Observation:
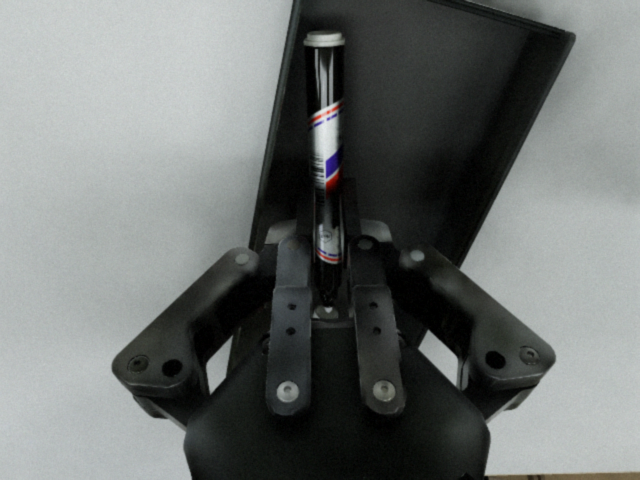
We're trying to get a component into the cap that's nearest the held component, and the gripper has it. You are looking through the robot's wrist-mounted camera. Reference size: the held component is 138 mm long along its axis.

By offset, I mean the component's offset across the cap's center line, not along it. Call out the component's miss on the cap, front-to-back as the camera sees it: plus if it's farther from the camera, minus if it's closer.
-5.0 mm
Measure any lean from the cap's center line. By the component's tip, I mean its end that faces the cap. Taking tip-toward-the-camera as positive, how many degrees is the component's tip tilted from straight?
-3.3 degrees
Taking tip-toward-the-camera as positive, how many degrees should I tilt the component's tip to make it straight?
3.3 degrees
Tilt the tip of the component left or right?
Left
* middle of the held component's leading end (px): (328, 312)
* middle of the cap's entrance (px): (326, 312)
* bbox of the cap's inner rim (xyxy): [316, 304, 336, 319]
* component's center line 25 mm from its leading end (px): (327, 275)
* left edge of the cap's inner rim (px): (316, 308)
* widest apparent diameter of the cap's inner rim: 21 px
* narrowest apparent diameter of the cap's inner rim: 13 px
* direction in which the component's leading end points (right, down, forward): [0.02, 0.84, 0.54]
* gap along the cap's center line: 4.7 mm
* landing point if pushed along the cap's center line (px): (326, 318)
